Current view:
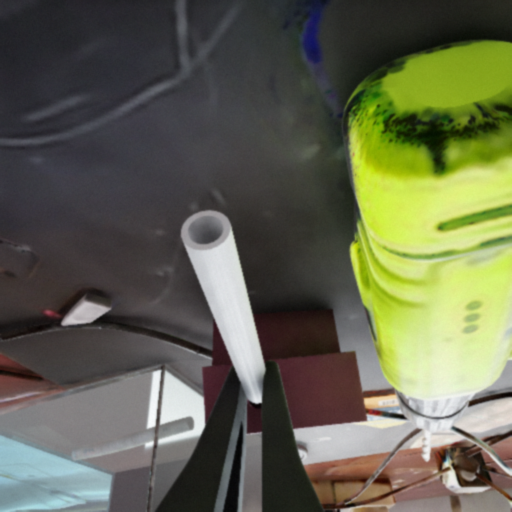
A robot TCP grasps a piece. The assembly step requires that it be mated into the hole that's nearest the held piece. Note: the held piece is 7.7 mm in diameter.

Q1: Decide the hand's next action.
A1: Swing the piece's back end 5° right and 15° down in the image, pivoting on its leading end. Then push it straight in.

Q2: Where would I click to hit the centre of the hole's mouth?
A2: (258, 395)

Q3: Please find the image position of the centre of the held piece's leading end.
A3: (257, 390)

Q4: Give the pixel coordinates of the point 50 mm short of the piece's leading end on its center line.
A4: (233, 315)

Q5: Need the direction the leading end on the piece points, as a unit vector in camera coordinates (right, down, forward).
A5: [0.10, 0.57, 0.82]

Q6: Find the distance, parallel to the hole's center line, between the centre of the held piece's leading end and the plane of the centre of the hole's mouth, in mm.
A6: Can't tell exactly from nearly end-on: probably 23 to 40 mm. A look from the side would settle it.

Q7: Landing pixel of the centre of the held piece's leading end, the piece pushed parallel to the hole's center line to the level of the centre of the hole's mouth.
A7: (259, 393)
